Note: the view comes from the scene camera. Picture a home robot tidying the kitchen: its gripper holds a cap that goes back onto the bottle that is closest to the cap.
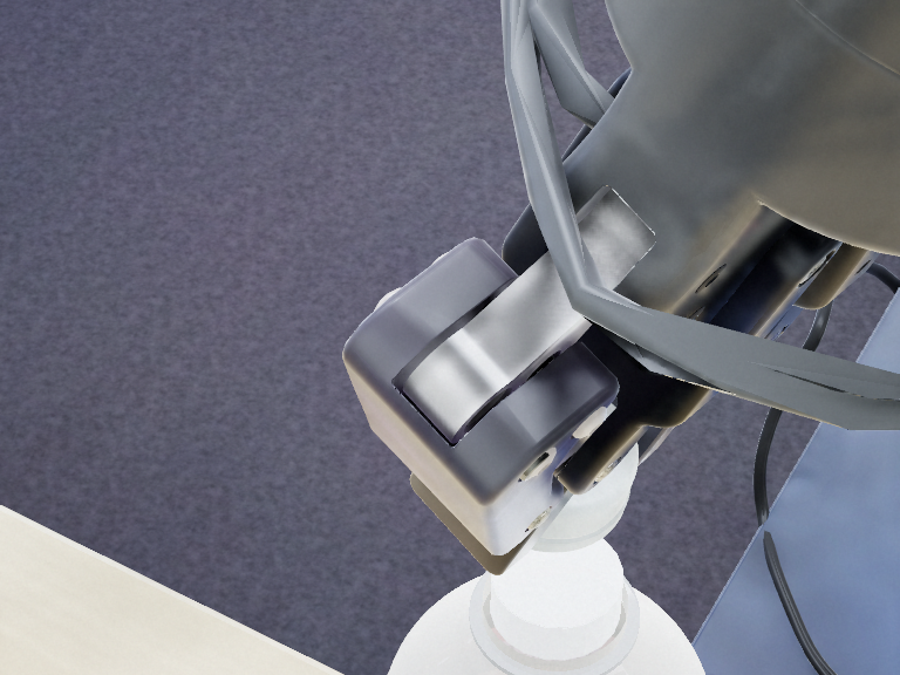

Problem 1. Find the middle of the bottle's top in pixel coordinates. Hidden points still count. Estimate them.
(557, 574)

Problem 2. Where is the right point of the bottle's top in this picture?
(624, 578)

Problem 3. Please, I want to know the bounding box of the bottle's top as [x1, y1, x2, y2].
[491, 522, 623, 627]

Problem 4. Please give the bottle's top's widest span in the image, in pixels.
133 px

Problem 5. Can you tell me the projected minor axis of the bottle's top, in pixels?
105 px

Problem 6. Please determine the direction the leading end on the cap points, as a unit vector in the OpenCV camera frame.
[-0.19, 0.59, 0.79]

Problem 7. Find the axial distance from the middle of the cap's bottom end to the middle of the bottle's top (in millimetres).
22.6 mm

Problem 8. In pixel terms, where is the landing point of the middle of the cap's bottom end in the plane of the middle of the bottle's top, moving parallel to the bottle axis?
(537, 564)

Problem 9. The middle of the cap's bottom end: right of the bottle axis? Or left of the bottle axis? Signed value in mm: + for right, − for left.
-3.5

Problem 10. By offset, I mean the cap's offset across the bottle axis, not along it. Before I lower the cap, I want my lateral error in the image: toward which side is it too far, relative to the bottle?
The left.

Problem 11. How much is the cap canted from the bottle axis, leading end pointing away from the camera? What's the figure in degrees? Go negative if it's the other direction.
5

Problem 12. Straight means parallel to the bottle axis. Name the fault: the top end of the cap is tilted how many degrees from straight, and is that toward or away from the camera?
5 degrees toward the camera

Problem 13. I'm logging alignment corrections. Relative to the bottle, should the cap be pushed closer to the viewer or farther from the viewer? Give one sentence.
It should be pushed closer to the viewer.
